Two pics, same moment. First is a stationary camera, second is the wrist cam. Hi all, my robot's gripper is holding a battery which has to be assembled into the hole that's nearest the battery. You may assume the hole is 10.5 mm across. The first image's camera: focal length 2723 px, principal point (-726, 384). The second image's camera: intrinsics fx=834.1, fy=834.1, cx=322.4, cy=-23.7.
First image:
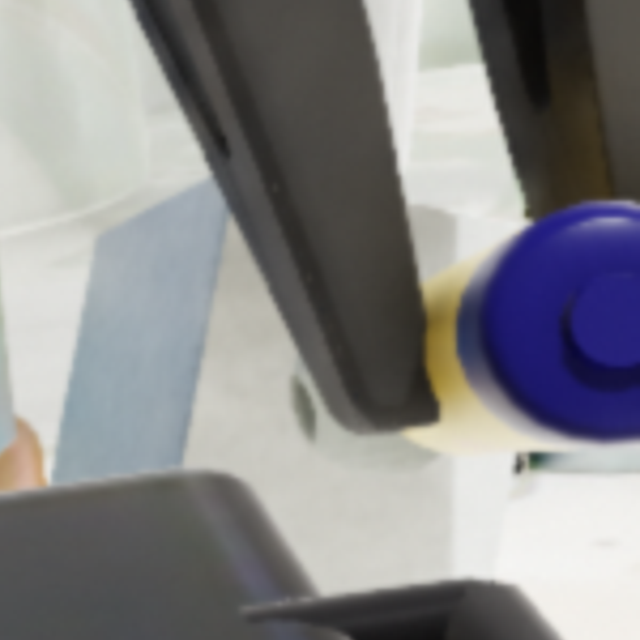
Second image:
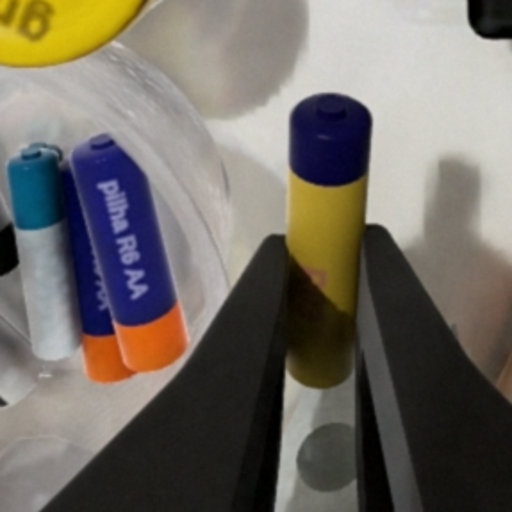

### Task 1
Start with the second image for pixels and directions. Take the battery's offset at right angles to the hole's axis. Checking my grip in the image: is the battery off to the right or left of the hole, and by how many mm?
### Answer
Right, 2.9 mm
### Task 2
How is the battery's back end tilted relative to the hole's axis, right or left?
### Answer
Right
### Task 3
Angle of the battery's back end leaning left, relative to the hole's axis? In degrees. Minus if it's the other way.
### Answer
-15
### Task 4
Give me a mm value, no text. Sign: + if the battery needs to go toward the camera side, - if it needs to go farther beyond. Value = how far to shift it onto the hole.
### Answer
-1.1
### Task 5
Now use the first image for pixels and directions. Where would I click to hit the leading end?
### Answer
(464, 364)
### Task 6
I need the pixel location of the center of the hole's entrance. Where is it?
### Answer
(378, 390)
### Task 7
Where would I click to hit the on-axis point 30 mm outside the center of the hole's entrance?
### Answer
(609, 335)
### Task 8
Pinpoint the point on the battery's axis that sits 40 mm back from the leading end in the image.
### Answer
(610, 324)
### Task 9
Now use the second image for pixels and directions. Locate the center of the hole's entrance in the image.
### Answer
(331, 455)
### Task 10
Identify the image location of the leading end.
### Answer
(319, 361)
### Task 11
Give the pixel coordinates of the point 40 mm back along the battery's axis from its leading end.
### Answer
(330, 118)
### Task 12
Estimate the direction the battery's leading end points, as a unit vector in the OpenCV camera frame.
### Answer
[-0.03, 0.90, 0.43]
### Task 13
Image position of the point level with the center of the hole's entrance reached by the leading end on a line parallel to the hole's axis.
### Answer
(351, 454)
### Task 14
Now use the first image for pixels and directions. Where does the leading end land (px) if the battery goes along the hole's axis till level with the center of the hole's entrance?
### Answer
(328, 397)
